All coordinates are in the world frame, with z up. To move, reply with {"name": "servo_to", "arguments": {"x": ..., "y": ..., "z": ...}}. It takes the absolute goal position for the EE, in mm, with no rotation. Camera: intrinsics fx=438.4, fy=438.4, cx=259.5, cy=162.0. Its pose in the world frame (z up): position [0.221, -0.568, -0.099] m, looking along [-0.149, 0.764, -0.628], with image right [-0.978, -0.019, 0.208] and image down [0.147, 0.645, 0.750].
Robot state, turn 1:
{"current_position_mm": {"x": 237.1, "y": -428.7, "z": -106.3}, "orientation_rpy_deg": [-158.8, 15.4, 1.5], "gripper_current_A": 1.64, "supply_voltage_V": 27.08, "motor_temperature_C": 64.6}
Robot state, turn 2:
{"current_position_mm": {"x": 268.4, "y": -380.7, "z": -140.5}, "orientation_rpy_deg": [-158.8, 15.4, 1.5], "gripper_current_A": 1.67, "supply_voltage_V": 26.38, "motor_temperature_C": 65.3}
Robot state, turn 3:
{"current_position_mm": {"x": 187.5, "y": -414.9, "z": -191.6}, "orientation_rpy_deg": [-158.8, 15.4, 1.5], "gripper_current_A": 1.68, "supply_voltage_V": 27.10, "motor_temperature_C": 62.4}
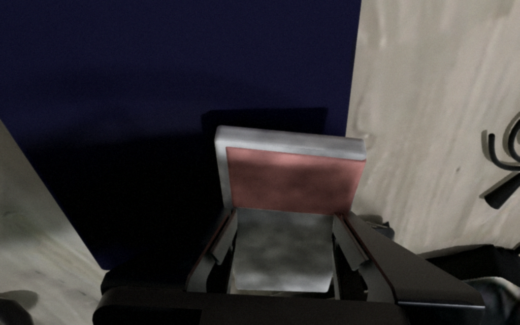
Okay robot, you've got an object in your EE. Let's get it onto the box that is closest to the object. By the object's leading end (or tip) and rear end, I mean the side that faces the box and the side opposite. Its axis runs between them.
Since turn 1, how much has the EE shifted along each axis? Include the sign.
{"x": -49.6, "y": 13.8, "z": -85.3}
